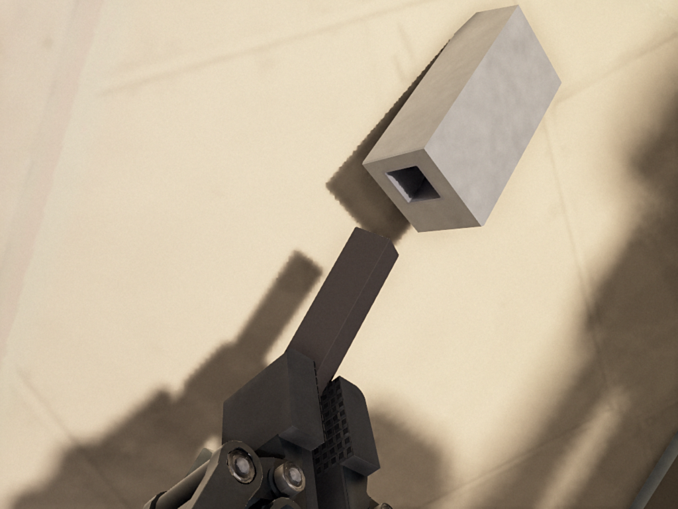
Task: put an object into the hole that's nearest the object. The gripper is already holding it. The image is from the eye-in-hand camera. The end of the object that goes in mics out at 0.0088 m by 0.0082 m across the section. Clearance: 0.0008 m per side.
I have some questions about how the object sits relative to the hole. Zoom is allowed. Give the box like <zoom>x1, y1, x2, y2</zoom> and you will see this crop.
<zoom>250, 50, 560, 360</zoom>
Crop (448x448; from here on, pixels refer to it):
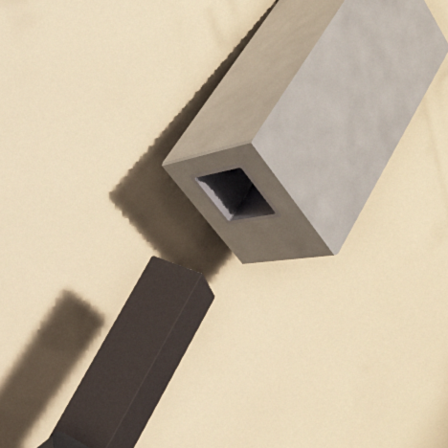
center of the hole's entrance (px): (234, 195)
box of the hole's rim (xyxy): [194, 167, 276, 221]
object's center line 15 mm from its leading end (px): (135, 362)
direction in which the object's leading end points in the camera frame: [0.49, -0.84, 0.24]
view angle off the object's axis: 73°
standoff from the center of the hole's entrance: 16.8 mm
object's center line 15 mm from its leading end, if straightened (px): (133, 354)
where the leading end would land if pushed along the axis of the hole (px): (236, 195)

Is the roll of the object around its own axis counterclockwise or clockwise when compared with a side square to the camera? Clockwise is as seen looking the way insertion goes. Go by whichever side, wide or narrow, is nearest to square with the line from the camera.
counterclockwise

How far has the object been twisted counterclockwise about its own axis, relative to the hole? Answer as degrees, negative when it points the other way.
-29

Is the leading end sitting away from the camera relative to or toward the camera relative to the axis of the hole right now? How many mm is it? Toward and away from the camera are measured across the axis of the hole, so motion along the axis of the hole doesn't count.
0.2 mm toward

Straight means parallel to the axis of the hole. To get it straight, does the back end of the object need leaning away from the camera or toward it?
Toward the camera
